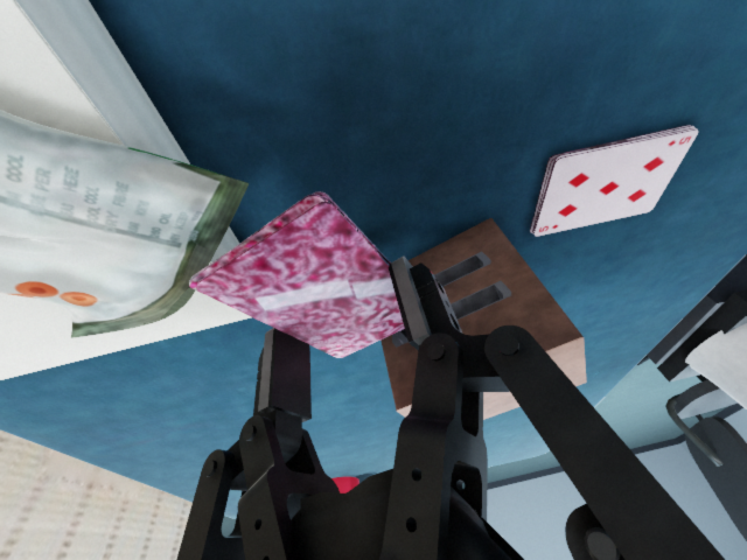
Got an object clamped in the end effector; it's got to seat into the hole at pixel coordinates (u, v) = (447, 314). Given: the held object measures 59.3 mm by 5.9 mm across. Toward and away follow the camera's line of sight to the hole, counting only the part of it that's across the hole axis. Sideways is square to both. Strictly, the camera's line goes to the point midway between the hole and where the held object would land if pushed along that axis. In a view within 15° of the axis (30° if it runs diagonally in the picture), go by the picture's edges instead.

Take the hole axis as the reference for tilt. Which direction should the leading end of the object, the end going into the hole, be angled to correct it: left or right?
left
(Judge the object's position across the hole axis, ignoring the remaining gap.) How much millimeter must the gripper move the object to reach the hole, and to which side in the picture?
33.3 mm to the right
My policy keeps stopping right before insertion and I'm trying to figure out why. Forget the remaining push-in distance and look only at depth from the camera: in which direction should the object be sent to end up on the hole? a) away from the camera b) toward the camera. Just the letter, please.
a
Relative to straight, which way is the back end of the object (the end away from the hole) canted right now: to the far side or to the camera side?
Camera side
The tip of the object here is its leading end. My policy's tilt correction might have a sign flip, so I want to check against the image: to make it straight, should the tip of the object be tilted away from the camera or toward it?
The tip should be tilted toward the camera.
